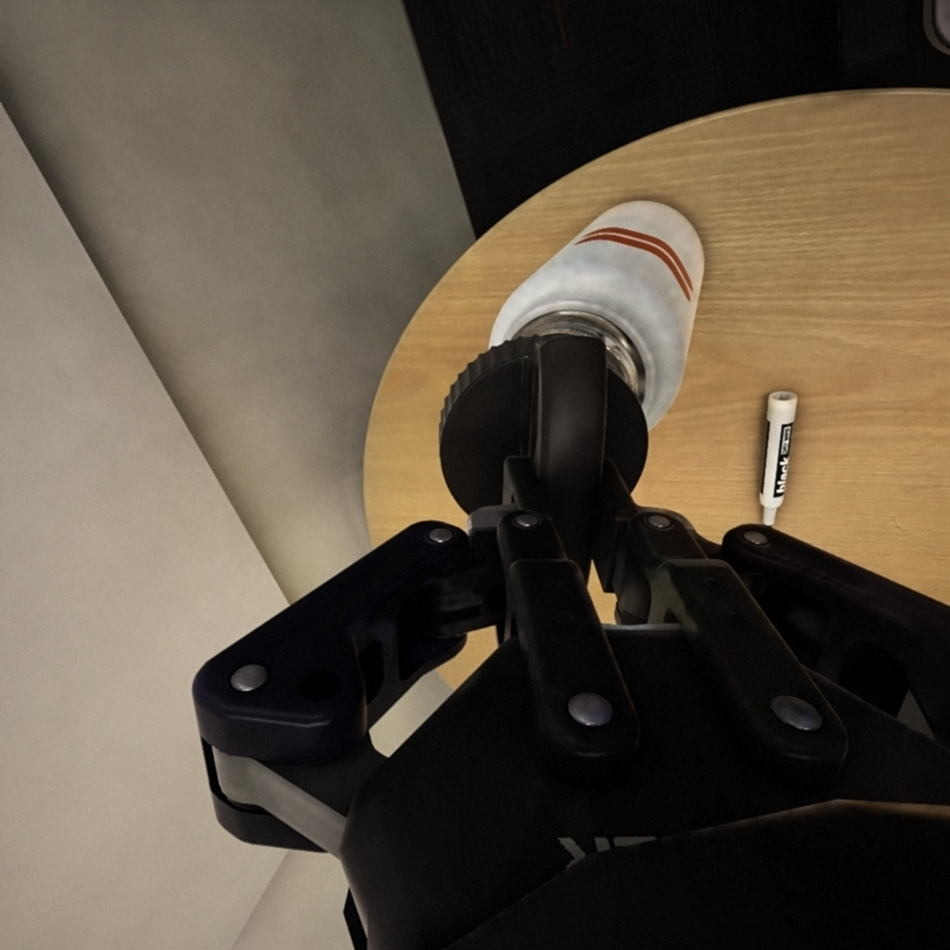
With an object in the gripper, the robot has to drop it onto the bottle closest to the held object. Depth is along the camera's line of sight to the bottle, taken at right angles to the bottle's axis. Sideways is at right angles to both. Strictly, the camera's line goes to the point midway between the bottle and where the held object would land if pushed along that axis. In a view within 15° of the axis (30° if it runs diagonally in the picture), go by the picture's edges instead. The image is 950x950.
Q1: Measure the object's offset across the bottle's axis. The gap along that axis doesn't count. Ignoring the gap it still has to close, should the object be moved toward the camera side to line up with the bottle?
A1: No
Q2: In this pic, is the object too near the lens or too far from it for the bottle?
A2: Too near
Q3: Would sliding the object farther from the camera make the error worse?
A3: No
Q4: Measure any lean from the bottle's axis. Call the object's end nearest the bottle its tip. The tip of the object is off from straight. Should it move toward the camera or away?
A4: toward
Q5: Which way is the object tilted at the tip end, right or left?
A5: Left
